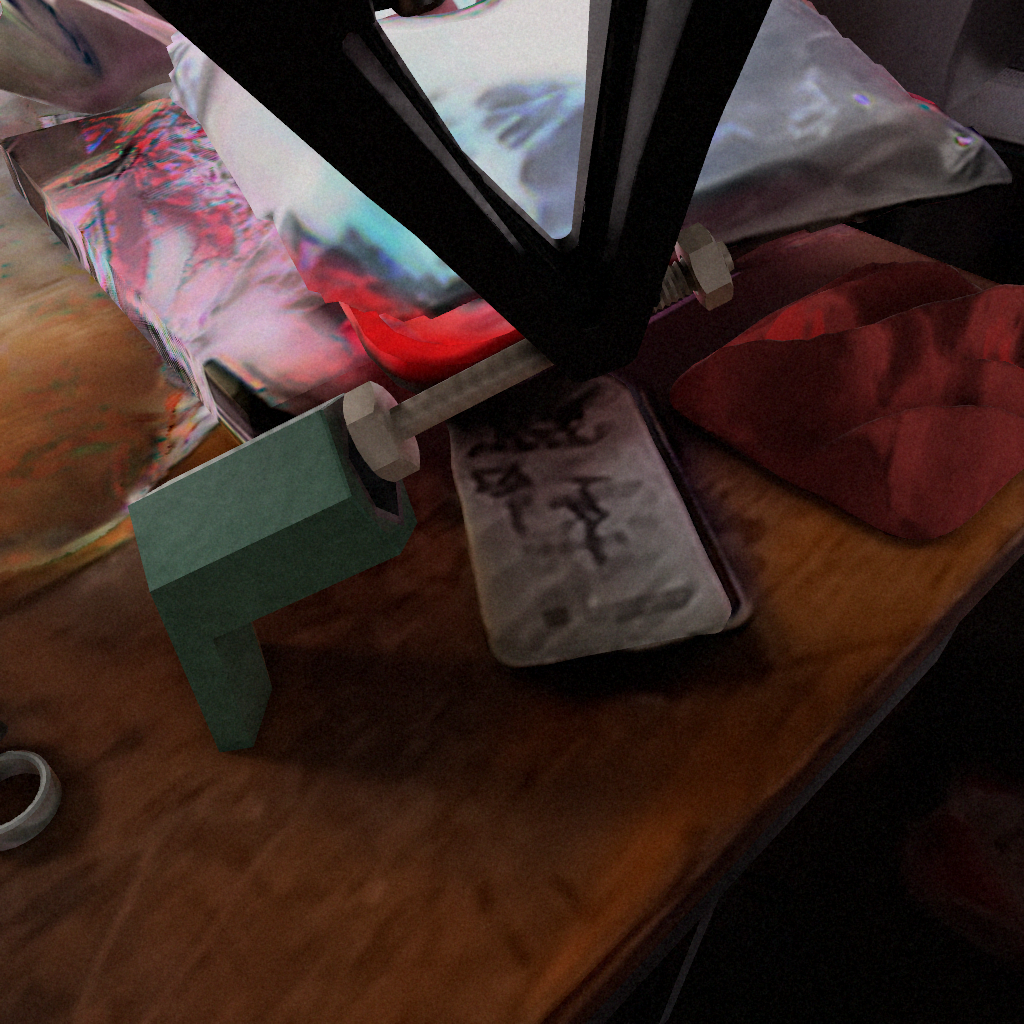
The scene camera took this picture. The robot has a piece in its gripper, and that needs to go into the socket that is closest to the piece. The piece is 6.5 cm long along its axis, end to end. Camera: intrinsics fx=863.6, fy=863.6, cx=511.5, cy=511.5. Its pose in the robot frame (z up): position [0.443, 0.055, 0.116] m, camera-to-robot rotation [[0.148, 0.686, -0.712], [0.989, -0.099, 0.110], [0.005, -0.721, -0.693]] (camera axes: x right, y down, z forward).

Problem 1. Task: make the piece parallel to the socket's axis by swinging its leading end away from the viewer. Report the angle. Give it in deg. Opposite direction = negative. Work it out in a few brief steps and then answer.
If it were straight, the piece would be seen about 72° from end-on
It's seen about 73° from end-on
Its tail end leans 73 - 72 = 1° away from the viewer, so its leading end points toward the viewer
Answer: 1

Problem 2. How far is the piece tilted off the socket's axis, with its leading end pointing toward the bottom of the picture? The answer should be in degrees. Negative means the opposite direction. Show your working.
Leading end at x=366, y=440
50 mm back along its center line: x=636, y=301
If it were straight, that would be at x=639, y=307
The difference has a component of 6.8 px toward the top of the picture
At about 6.4 px/mm, that's 6.8 / 6.4 = 1.1 mm
Its tail end leans asin(1.1 / 50) = 1° that way, so its leading end points toward the bottom of the picture
Answer: 1

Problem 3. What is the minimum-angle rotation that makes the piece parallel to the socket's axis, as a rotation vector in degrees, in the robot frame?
[0, 1, -1]

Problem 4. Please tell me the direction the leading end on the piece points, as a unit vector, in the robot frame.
[0.03, -0.90, -0.44]

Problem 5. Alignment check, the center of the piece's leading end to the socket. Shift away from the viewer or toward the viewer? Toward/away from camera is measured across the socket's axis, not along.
away

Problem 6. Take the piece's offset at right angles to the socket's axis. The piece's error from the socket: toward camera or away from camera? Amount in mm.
Toward camera, 2.2 mm.

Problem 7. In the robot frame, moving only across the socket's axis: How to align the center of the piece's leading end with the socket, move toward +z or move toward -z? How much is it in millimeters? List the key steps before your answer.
Move toward the bottom of the picture ≈ 5.0 mm, along [0.58, 0.35, -0.73]
Move away from the viewer ≈ 2.2 mm, along [-0.81, 0.25, -0.53]
z: 5.0 × -0.73 + 2.2 × -0.53 = -4.8 mm
Answer: -z, 4.8 mm

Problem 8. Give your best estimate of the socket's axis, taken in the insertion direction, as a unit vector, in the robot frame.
[0.01, -0.90, -0.43]

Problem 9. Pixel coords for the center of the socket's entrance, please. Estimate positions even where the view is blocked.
x=373, y=470

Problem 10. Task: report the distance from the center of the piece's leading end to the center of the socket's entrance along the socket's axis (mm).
1.9 mm

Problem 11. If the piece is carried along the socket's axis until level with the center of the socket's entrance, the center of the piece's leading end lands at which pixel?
x=356, y=445
